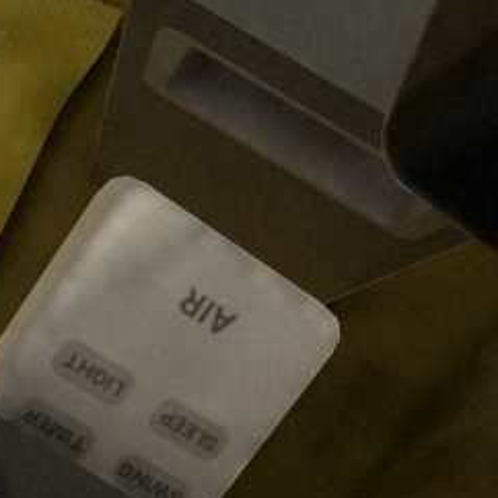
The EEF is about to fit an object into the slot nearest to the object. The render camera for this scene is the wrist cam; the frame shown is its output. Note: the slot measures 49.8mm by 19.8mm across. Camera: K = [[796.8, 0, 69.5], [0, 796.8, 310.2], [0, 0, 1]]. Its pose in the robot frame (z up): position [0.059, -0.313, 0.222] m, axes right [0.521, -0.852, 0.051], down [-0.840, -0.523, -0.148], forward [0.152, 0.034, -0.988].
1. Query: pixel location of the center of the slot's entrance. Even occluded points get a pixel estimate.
[294, 140]

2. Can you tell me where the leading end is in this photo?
[234, 243]

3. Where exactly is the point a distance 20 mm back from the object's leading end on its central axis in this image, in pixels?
[166, 338]

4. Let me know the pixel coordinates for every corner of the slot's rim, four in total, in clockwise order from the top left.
[182, 39], [448, 198], [392, 229], [161, 90]

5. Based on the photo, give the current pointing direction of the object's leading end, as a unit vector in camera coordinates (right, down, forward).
[0.55, -0.81, -0.19]

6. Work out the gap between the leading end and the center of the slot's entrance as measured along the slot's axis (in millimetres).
21.7

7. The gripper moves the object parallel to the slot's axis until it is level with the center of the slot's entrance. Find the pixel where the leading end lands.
[295, 140]

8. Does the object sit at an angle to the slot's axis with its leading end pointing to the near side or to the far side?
Near side

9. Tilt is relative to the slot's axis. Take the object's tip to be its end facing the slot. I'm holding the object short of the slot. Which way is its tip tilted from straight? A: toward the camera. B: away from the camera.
A

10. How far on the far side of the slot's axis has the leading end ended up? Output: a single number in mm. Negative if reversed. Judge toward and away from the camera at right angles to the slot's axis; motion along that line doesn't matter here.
-0.3

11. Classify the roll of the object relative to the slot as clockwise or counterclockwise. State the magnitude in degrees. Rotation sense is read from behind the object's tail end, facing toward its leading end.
15.7 deg clockwise

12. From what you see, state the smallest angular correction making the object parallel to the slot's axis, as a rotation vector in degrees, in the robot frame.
[0, 20, 3]

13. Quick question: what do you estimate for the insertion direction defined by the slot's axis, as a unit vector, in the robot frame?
[1.00, 0.00, 0.00]

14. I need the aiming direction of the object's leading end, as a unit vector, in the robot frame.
[0.94, -0.05, 0.33]

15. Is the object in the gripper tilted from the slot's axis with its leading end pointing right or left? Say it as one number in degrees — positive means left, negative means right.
-5.0
